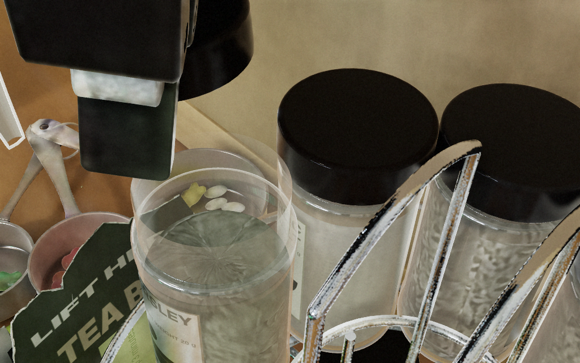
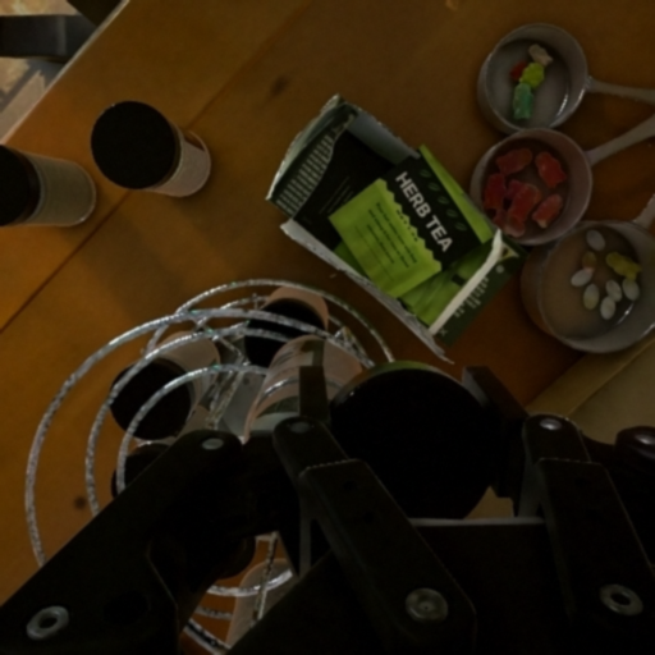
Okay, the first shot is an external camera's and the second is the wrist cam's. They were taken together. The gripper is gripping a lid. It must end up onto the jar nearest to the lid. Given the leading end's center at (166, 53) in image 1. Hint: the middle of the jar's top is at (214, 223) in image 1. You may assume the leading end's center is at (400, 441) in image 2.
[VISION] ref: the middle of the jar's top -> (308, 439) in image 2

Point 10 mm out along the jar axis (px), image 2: (307, 450)
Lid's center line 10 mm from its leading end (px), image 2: (407, 453)
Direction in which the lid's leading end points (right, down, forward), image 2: [-0.04, -0.10, 0.99]
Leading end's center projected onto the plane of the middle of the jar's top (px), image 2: (389, 402)
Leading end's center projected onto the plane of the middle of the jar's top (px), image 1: (178, 151)
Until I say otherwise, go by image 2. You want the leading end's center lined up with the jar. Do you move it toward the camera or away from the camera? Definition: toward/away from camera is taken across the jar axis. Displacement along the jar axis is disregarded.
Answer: Away
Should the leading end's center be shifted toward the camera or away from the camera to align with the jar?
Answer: Away
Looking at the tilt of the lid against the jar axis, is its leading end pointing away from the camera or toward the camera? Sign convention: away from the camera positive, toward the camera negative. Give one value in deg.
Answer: 4
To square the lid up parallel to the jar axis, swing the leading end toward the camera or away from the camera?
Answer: Toward
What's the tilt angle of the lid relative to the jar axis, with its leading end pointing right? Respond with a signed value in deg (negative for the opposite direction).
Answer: -3
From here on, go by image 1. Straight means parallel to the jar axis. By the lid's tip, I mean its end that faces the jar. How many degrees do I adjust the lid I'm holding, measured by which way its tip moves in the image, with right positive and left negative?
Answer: -4°
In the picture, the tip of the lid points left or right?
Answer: right
